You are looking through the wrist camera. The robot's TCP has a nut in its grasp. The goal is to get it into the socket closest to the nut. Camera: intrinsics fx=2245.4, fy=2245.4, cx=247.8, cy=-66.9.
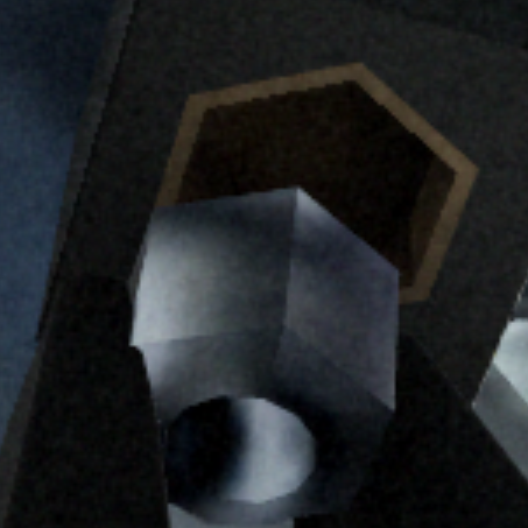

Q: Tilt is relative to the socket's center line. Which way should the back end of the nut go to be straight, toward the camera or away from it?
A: Toward the camera, by 6°.
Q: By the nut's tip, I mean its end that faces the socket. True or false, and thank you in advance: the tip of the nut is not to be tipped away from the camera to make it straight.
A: False
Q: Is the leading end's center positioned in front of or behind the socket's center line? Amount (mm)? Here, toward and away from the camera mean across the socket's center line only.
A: 0.2 mm behind
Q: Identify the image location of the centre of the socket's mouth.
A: [311, 199]
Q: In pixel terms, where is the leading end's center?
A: [257, 290]
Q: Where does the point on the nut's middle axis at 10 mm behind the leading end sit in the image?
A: [244, 417]
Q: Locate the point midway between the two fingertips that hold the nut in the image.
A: [214, 372]
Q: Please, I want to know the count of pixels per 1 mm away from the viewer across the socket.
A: 13.2
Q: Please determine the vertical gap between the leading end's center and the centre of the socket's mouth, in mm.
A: 9.0
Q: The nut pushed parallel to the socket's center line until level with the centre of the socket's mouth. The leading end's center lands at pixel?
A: [263, 200]
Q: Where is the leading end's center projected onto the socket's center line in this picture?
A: [308, 289]
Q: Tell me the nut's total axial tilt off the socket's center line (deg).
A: 7
